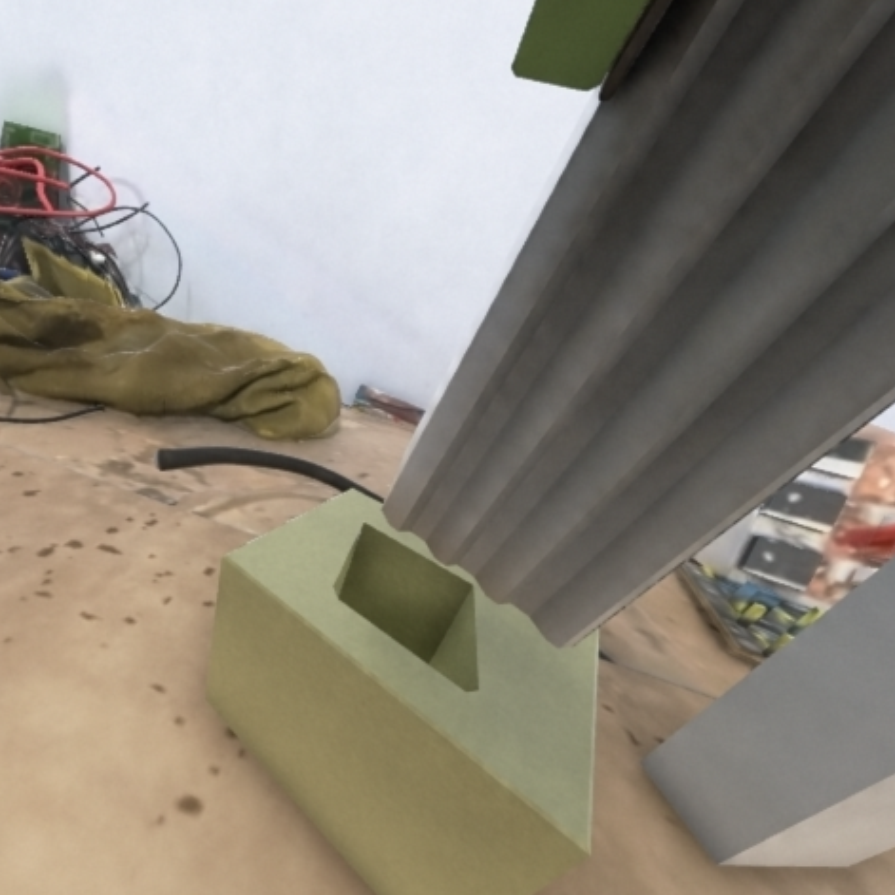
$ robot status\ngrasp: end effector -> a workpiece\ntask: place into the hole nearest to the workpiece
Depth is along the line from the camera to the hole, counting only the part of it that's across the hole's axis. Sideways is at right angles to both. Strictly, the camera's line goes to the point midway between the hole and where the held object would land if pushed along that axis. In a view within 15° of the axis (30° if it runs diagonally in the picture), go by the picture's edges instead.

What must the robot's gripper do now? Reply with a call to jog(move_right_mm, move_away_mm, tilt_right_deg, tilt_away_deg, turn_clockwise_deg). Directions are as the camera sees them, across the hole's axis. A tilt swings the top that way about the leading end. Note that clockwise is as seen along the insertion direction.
jog(-4.5, 5.8, -8, 4, 0)
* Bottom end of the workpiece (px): [465, 521]
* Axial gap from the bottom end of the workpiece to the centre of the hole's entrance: 22 mm
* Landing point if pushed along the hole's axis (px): [419, 616]
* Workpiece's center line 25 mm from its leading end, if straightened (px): [541, 368]
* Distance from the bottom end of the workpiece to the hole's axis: 7 mm
